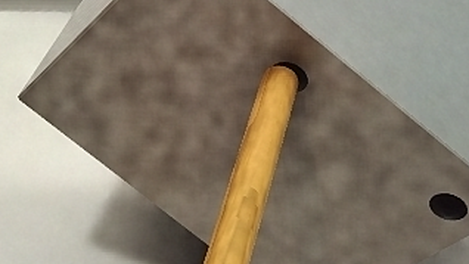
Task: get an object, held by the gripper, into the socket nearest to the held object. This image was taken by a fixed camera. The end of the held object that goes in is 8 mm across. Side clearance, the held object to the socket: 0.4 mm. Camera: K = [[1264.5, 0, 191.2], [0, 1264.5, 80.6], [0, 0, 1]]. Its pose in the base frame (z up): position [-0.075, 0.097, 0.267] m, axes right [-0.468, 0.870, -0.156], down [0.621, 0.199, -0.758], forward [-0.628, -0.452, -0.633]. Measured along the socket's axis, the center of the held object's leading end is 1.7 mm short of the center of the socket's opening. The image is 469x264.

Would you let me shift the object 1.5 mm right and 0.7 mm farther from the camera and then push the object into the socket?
Not yet. Tilt the object's tail end 4.9 degrees left and 8.3 degrees farther from the camera, pivoting on its leading end. Then make that move, and push it straight in.
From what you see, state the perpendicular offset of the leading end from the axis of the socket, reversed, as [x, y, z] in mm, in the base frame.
[-0.1, 1.1, -1.3]
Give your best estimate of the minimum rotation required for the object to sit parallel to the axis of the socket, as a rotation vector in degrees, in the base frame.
[-1, 5, -8]
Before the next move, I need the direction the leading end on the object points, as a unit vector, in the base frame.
[-0.96, -0.27, -0.10]
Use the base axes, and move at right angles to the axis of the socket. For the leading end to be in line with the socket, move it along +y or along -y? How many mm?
+y, 1.1 mm
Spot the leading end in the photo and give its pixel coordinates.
(281, 77)
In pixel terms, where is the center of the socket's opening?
(289, 77)
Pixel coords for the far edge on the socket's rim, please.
(283, 89)
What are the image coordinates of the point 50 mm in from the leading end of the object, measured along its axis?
(236, 228)
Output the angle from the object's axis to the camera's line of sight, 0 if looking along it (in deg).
36.8 degrees
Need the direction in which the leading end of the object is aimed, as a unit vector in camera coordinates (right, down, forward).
[0.23, -0.58, 0.79]
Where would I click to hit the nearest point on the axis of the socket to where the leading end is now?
(286, 82)
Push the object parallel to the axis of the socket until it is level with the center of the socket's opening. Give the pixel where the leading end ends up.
(283, 72)
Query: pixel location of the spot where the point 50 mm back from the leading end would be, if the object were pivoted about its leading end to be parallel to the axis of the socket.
(205, 242)
